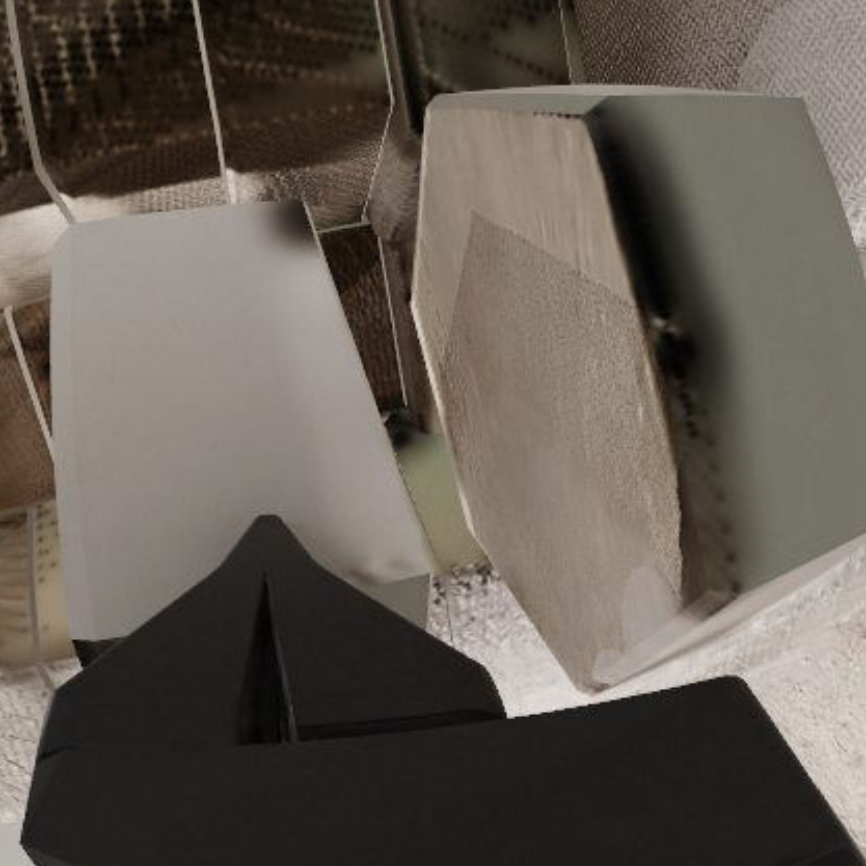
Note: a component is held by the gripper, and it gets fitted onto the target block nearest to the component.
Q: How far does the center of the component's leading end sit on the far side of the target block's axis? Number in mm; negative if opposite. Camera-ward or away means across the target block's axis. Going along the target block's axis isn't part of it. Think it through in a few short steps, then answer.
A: Leading end at [317, 526], target block at [507, 395]
Gap along the axis ≈ 71.4 mm
Pushed straight on, it lands at [502, 475]
Its miss has a component of 25.2 px farther from the camera
Scale that way ≈ 0.94 px/mm
Offset = 25.2 / 0.94 = 26.8 mm
Final answer: 26.8

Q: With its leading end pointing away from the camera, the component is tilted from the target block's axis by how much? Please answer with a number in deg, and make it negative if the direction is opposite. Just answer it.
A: 8

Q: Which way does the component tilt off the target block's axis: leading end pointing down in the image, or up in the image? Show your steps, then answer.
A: Leading end at [317, 526]
50 mm back along its center line: [179, 551]
If it were straight, that would be at [183, 561]
The difference has a component of 11.5 px up in the image
At about 2.86 px/mm, that's 11.5 / 2.86 = 4.0 mm
Its tail end leans asin(4.0 / 50) = 5° that way, so its leading end points down in the image
Final answer: Down
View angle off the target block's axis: 69°
